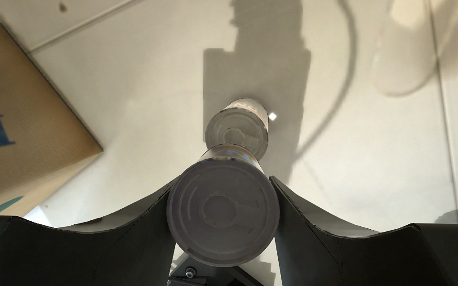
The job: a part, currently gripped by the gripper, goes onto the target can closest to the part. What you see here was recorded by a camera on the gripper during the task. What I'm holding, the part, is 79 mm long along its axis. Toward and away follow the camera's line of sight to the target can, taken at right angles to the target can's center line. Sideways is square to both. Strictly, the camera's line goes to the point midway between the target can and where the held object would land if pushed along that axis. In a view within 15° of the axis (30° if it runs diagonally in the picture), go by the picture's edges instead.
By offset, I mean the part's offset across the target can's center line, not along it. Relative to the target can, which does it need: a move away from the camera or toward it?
toward

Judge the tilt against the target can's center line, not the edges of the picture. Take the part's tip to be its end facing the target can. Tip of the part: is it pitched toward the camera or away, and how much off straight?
Away, 14.0°

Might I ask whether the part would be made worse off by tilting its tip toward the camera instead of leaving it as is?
No

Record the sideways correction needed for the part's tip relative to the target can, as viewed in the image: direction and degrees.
Right, 2.5°
